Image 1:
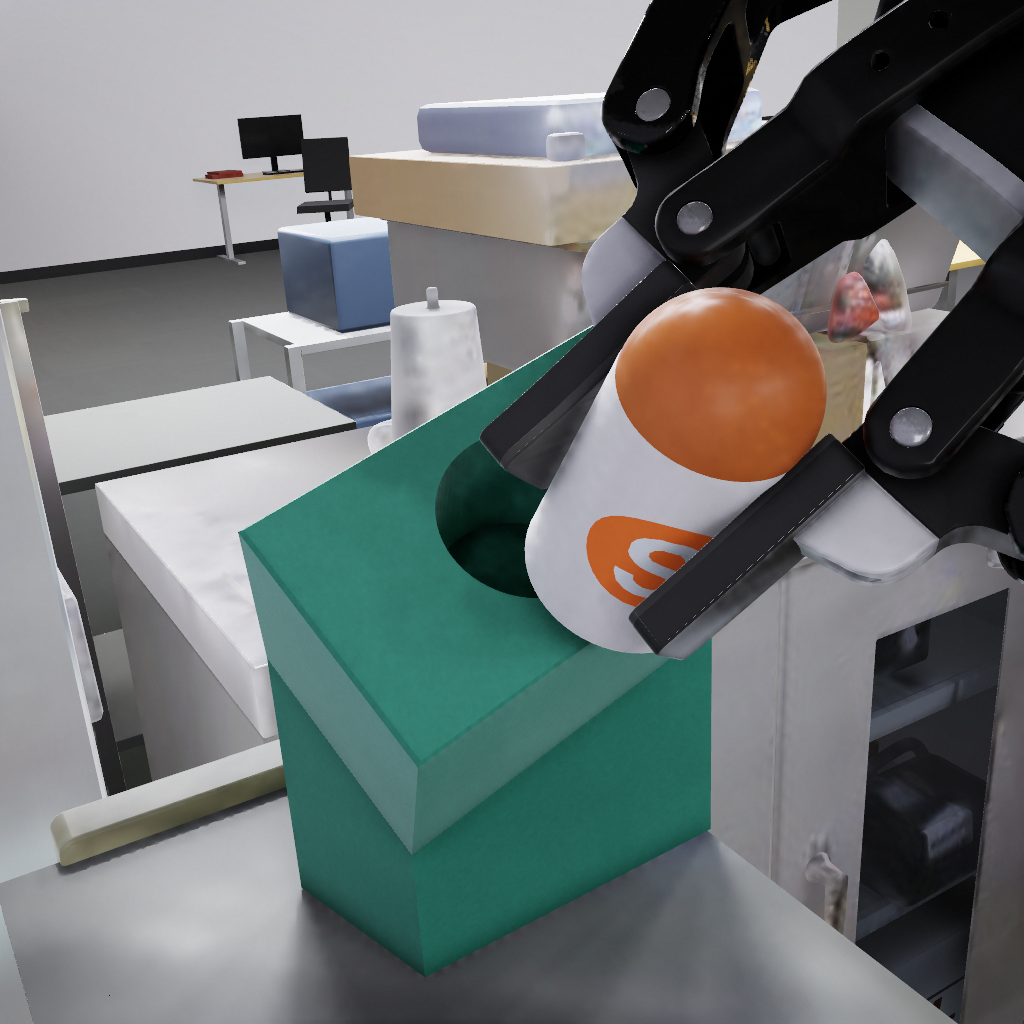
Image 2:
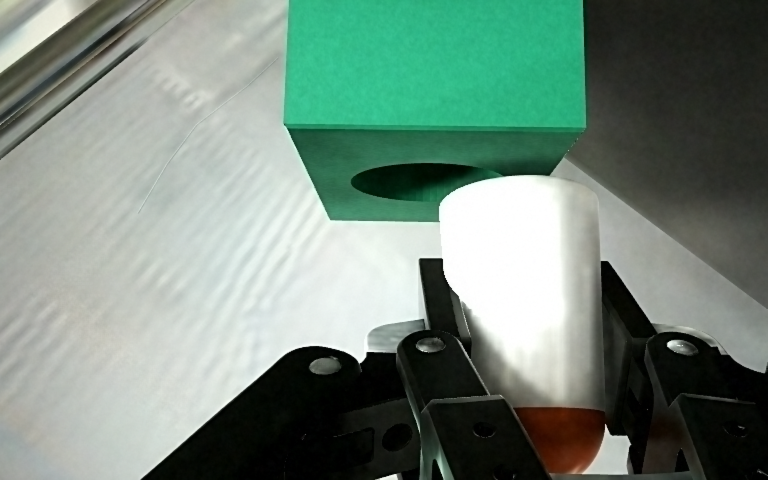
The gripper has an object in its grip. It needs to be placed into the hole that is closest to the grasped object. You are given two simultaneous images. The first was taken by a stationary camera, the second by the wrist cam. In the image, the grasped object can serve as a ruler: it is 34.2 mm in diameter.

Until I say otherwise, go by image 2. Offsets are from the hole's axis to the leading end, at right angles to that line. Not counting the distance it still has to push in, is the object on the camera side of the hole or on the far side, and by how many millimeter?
On the camera side, 1.2 mm.

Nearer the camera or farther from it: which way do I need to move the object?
Farther from it.

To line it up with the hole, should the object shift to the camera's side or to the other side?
the other side

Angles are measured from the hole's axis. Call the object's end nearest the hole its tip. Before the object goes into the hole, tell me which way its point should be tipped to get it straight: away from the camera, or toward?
Toward

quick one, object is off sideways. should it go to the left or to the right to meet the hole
to the left

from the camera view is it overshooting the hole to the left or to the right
to the right

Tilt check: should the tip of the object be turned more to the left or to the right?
right

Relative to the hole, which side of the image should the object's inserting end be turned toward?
Right
